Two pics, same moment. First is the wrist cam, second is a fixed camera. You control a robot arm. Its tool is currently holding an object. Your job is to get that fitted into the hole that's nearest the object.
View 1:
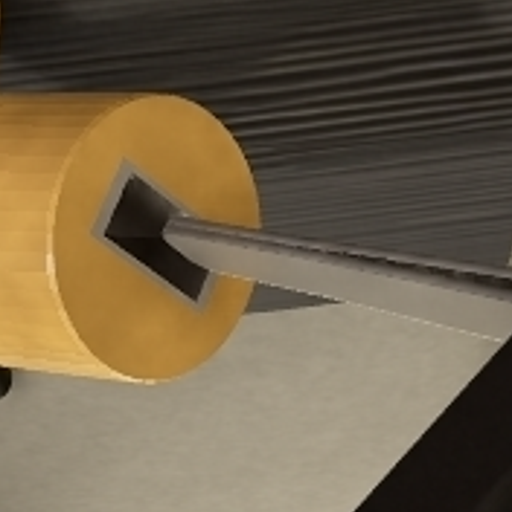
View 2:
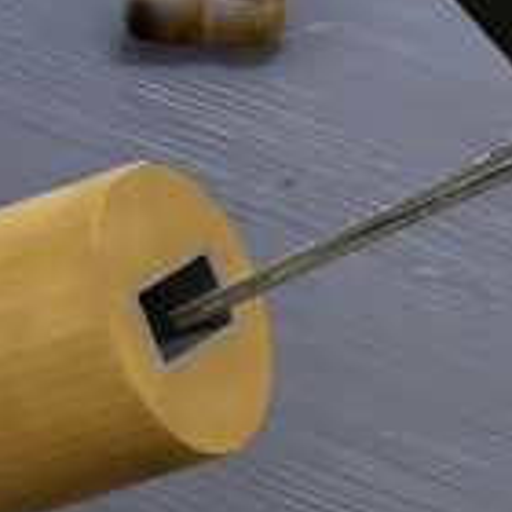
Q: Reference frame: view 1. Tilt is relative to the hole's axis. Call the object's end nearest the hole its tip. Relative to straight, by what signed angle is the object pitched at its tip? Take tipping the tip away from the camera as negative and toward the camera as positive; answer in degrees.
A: -3°
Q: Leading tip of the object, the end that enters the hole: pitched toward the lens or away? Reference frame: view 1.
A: Away
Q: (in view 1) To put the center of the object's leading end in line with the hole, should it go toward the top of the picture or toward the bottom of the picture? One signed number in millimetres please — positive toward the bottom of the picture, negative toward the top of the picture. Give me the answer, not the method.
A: -0.2
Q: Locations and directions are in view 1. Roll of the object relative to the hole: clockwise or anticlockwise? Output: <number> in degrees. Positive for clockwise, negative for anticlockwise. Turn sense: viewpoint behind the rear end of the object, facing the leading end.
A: 2
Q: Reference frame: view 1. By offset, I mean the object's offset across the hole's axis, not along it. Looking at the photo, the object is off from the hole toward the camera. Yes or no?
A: No
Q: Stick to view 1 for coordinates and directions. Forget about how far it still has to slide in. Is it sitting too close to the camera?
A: No
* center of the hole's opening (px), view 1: [164, 238]
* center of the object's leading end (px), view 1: [180, 241]
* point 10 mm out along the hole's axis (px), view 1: [242, 243]
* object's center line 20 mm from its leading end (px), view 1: [333, 271]
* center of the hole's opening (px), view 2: [185, 308]
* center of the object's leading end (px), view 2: [185, 316]
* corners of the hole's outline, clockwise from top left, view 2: [136, 295], [205, 252], [233, 320], [164, 364]
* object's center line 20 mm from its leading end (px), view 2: [356, 235]
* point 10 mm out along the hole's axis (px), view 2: [274, 278]
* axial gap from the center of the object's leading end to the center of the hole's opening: 0.6 mm
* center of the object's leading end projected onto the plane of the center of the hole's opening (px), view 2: [180, 318]
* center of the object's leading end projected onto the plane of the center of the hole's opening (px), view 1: [176, 240]
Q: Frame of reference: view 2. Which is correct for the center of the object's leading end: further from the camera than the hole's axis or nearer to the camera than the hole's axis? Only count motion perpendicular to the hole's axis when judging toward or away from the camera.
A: nearer
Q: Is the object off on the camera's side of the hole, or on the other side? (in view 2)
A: the camera's side
